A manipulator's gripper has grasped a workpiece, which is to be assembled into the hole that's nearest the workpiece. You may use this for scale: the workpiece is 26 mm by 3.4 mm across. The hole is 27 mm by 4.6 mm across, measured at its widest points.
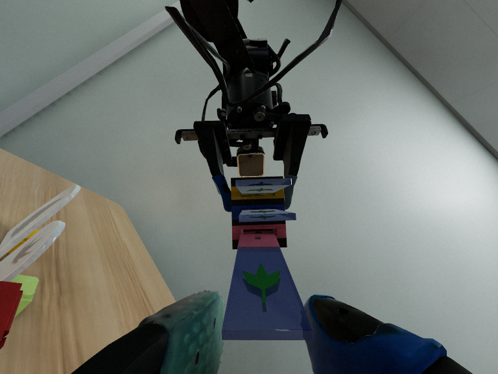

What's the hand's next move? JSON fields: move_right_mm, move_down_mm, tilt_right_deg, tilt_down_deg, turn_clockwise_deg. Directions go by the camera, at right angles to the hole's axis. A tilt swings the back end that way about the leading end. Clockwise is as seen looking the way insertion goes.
{"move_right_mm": 2.1, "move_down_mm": -1.6, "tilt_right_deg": 1, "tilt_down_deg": -9, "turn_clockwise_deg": -1}

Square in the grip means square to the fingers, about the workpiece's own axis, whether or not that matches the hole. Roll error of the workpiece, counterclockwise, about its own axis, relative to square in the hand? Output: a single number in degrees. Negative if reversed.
0

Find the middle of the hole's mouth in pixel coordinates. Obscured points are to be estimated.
(259, 231)

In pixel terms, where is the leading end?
(257, 236)

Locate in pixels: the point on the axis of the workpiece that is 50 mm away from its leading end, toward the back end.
(261, 277)

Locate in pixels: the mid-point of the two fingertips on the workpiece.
(262, 294)

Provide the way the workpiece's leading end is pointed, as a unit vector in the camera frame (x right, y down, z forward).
[0.01, -0.06, 1.00]

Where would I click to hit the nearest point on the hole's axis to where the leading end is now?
(260, 233)

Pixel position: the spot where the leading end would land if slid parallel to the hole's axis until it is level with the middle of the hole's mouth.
(256, 233)
